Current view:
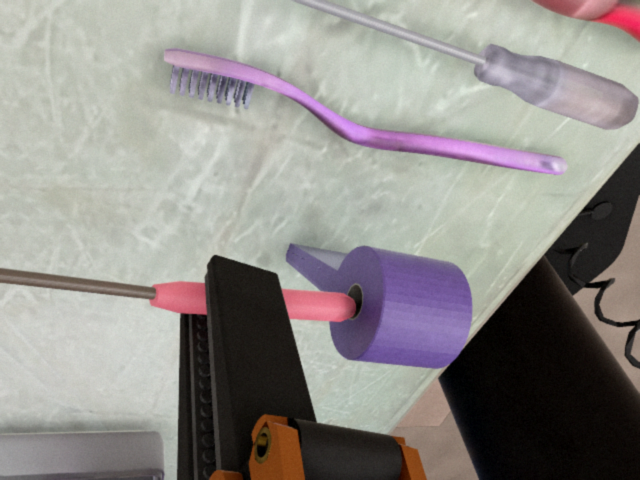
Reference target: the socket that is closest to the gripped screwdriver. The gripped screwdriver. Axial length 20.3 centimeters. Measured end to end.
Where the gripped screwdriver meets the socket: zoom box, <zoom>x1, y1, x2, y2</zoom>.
<zoom>260, 240, 390, 370</zoom>
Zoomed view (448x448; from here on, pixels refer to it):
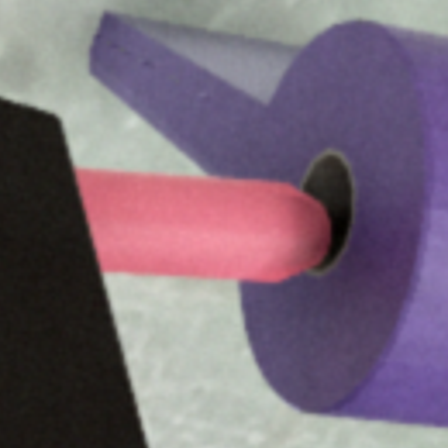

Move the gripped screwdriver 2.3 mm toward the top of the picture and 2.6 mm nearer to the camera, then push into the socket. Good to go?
Not yet. That move goes the wrong way. Swing the gripped screwdriver's back end 2° toward the top of the picture and 16° further from the camera, pivoting on its leading end. Shift the gripped screwdriver 2.3 mm toward the top of the picture and 2.6 mm further from the camera. Then push it straight in.

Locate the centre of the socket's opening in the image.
(323, 213)

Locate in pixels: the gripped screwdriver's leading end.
(307, 234)

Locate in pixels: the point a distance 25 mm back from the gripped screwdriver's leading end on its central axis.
(113, 217)

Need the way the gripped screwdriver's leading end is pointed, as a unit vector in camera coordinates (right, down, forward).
[0.75, 0.14, 0.64]

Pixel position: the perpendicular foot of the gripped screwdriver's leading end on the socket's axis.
(299, 209)

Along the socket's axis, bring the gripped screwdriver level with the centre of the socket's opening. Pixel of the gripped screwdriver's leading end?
(332, 237)
